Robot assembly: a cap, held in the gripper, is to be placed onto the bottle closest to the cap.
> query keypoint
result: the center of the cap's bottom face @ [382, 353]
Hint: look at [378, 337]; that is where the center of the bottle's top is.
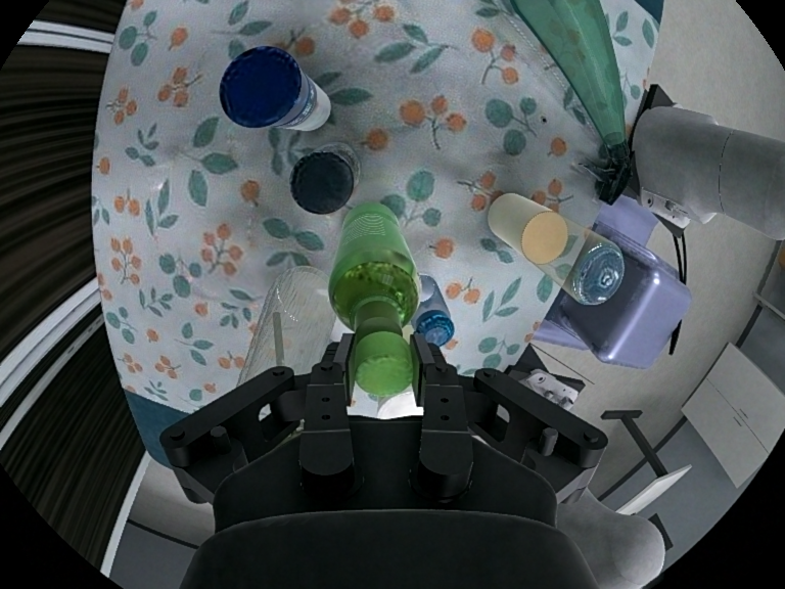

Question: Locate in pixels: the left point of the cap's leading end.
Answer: [354, 355]

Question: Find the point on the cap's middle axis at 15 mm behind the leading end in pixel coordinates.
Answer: [384, 373]

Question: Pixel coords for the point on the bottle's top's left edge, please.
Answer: [354, 339]

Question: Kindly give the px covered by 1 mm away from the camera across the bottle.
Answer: 1.5

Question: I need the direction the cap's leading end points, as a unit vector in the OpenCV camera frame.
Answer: [-0.06, -0.50, 0.87]

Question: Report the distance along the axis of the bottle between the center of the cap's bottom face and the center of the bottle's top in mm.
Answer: 8.0 mm

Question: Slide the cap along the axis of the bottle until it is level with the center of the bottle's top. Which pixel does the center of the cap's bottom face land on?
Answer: [382, 344]

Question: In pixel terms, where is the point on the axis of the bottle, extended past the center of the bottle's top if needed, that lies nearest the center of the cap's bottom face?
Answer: [379, 346]

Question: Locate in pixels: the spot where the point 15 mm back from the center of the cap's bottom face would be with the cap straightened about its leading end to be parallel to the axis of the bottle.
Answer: [384, 373]

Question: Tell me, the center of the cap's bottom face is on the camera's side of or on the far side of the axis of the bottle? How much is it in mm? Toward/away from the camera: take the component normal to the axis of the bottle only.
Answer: far side, 4.7 mm

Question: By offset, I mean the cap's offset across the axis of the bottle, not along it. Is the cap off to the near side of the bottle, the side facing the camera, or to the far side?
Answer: far

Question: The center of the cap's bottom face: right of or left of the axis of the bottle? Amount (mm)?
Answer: right, 1.5 mm

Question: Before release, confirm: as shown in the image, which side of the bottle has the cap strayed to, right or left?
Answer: Right
